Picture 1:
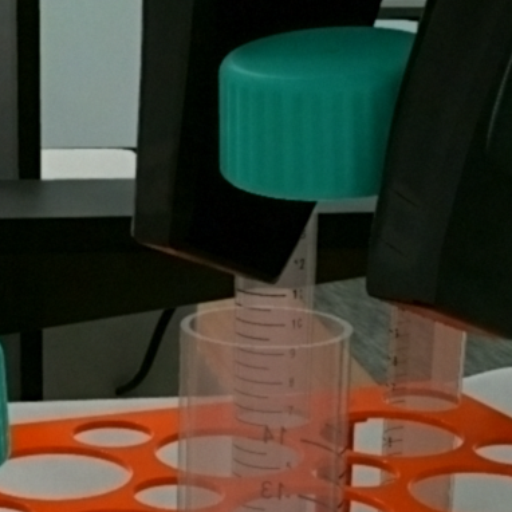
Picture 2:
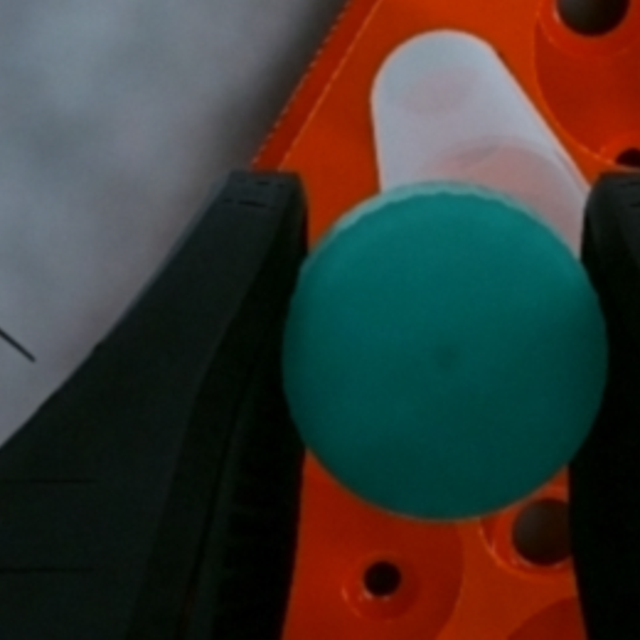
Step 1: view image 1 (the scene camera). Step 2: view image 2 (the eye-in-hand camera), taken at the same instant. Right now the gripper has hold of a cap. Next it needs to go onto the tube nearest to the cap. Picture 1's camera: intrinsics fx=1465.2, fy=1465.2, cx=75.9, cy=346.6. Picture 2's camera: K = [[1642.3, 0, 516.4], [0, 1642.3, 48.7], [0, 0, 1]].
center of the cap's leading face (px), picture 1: (333, 162)
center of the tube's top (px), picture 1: (266, 325)
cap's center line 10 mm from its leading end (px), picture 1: (329, 58)
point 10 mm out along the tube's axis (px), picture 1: (269, 225)
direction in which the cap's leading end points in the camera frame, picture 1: [0.10, 0.90, 0.42]
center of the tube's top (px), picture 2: (496, 241)
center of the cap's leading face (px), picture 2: (441, 337)
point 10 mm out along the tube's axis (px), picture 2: (510, 277)
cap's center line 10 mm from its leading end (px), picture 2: (446, 356)
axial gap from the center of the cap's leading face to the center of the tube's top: 1.63 cm
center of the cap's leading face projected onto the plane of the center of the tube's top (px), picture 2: (427, 271)
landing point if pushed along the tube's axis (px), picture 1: (325, 330)
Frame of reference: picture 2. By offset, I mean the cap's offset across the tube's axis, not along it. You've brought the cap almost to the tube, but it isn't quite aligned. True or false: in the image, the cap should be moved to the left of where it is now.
False
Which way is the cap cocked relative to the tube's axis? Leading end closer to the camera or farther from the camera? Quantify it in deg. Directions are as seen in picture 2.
11° farther
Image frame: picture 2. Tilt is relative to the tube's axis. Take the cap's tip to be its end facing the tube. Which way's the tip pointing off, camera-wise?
Away from the camera.
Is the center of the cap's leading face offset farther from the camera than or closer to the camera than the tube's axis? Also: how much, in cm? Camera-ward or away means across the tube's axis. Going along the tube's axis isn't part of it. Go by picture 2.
0.07 cm farther
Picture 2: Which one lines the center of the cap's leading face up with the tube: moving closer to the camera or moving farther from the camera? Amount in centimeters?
0.07 cm closer
